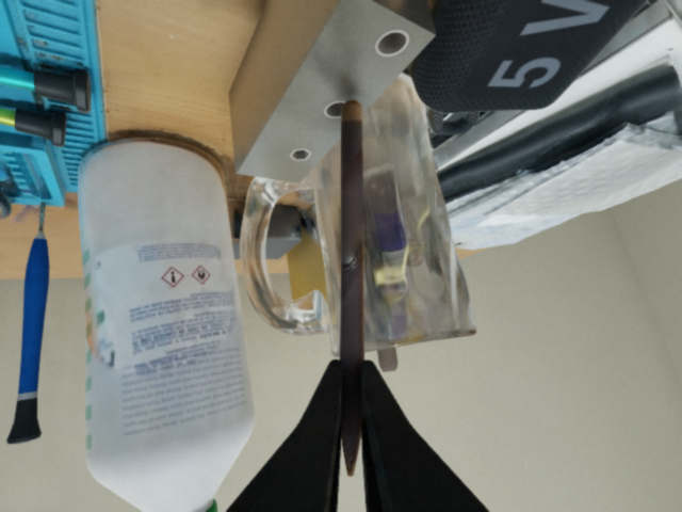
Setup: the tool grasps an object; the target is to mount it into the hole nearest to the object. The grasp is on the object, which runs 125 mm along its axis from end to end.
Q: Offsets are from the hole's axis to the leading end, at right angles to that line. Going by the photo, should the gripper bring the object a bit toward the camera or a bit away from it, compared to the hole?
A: A bit away from the camera, 4.6 mm.
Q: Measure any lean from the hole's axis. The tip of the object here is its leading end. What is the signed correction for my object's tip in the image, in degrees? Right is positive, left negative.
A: -9.6°
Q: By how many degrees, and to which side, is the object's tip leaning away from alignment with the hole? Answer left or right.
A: 9.6 degrees, right
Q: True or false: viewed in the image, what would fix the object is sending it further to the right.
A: False
